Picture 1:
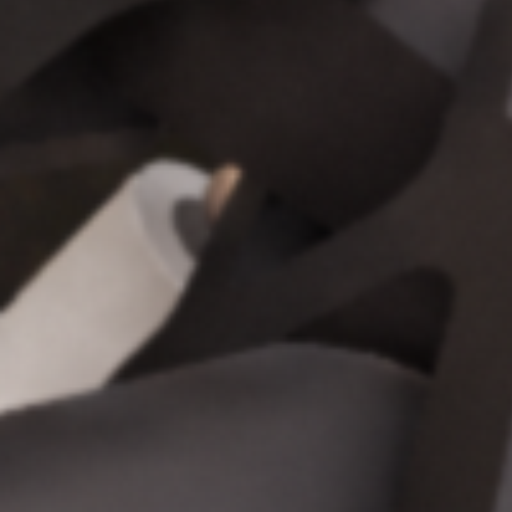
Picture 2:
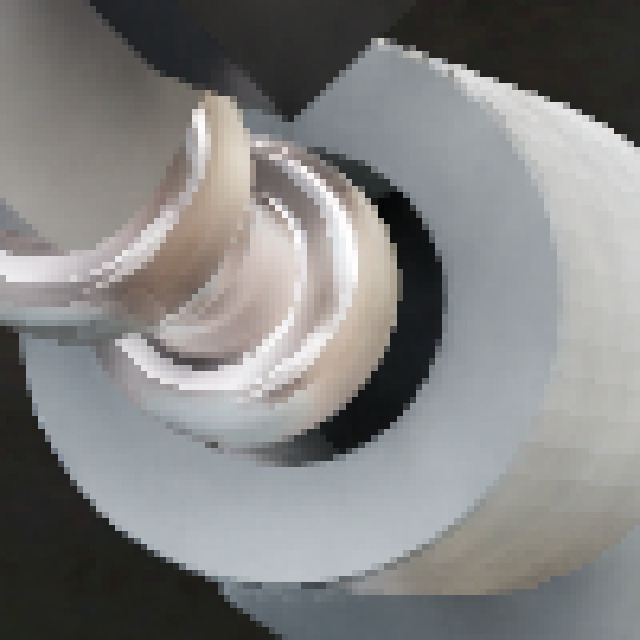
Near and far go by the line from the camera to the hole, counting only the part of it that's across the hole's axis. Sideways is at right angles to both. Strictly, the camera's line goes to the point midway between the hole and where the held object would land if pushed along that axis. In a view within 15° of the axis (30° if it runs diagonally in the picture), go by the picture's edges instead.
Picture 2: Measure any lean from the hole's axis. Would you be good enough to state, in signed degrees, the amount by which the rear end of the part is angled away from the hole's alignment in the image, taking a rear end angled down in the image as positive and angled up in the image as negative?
-9.6°
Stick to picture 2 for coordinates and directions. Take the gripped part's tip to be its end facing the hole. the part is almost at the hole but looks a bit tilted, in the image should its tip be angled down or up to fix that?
its tip should be angled up.
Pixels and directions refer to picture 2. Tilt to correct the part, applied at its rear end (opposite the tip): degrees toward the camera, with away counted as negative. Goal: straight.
5.6°
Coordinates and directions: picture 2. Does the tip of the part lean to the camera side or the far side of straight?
It leans to the camera side, by 5.6°.
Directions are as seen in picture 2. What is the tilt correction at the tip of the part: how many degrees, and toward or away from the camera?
5.6° away from the camera
